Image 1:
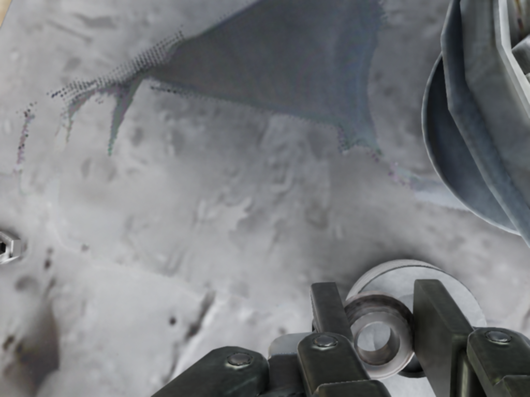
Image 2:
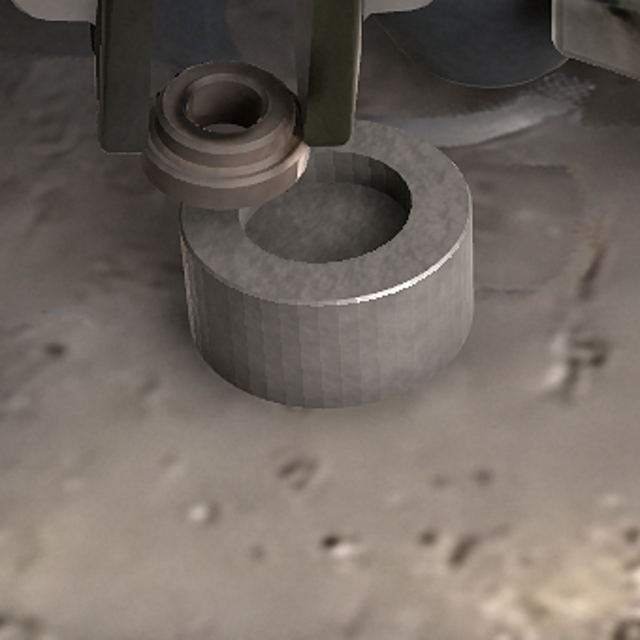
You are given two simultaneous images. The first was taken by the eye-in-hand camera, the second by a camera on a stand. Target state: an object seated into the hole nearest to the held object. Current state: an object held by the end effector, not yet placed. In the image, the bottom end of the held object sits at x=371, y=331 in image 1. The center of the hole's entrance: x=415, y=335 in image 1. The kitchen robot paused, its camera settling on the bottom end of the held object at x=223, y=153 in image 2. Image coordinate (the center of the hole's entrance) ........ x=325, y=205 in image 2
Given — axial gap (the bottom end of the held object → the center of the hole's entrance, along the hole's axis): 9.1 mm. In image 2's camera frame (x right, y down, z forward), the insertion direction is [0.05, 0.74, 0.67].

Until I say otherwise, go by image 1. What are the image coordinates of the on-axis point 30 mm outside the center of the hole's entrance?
x=434, y=361

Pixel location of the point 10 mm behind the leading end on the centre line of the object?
x=377, y=343

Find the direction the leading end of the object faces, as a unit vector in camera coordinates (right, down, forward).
[0.00, -0.08, 1.00]

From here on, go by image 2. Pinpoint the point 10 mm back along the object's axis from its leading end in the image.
x=225, y=102

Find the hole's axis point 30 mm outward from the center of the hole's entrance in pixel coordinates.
x=315, y=40

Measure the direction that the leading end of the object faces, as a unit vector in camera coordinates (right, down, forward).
[-0.05, 0.68, 0.73]

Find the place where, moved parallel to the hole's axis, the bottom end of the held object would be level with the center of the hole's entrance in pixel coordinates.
x=228, y=201

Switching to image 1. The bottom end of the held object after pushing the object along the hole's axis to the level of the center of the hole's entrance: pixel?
x=368, y=325

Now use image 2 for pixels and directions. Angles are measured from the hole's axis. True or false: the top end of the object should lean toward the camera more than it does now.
False

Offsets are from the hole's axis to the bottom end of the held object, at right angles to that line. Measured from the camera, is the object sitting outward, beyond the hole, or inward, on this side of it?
Outward

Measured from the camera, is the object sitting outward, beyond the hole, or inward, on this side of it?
Outward

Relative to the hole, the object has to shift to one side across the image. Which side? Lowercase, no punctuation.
right

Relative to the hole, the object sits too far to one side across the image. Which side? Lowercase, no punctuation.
left

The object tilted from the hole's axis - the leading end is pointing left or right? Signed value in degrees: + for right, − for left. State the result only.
-5

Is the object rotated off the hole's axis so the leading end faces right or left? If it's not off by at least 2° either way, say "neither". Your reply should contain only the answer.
Left
